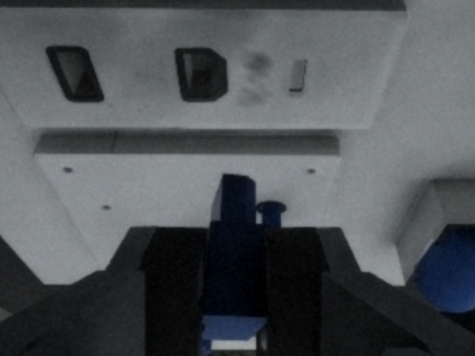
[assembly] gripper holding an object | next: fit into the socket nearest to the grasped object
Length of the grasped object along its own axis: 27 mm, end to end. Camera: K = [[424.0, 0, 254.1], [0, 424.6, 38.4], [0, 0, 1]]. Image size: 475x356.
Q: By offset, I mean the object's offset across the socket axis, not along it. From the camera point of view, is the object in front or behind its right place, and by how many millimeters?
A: Behind, 1 mm
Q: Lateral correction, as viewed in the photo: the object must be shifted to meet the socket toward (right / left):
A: Left
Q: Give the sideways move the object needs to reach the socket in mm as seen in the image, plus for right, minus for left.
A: -10 mm
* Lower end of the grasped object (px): (233,192)
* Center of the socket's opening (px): (202,76)
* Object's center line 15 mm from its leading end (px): (231,261)
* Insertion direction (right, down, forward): [0.00, -0.67, 0.74]
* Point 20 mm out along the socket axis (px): (195,133)
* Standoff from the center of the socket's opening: 35 mm
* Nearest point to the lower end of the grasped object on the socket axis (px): (189,187)
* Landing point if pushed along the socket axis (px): (237,81)
